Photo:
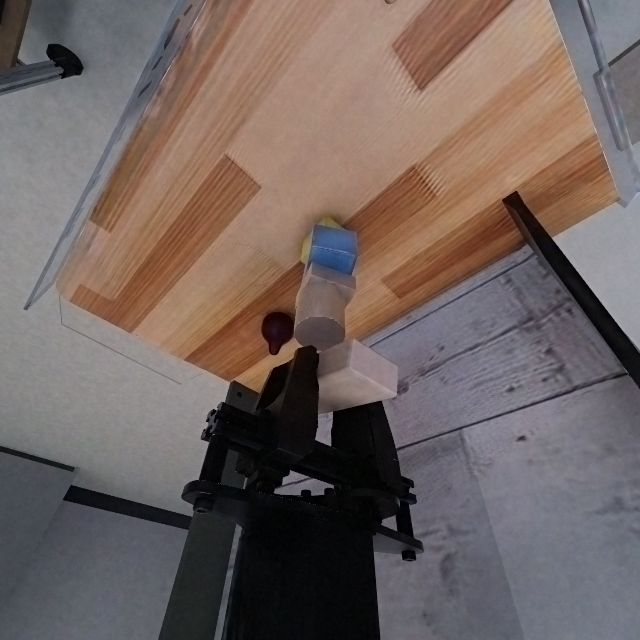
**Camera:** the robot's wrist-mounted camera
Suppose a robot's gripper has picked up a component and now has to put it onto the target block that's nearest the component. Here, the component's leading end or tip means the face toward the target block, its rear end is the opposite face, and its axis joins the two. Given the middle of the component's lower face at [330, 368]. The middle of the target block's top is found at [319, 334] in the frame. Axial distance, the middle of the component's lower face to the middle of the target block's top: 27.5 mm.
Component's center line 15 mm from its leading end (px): [325, 397]
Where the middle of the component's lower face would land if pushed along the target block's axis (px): [331, 328]

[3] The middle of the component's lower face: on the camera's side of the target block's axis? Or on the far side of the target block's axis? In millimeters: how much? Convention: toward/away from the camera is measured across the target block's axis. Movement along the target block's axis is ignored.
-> Camera's side, 5.8 mm

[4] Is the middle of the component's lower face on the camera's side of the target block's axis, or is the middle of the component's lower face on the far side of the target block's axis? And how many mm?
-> Camera's side, 5.8 mm

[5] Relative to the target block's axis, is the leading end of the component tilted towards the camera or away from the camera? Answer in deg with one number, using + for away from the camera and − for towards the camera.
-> -10.7

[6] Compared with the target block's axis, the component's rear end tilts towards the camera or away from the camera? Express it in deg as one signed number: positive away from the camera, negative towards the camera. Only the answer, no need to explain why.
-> 10.7
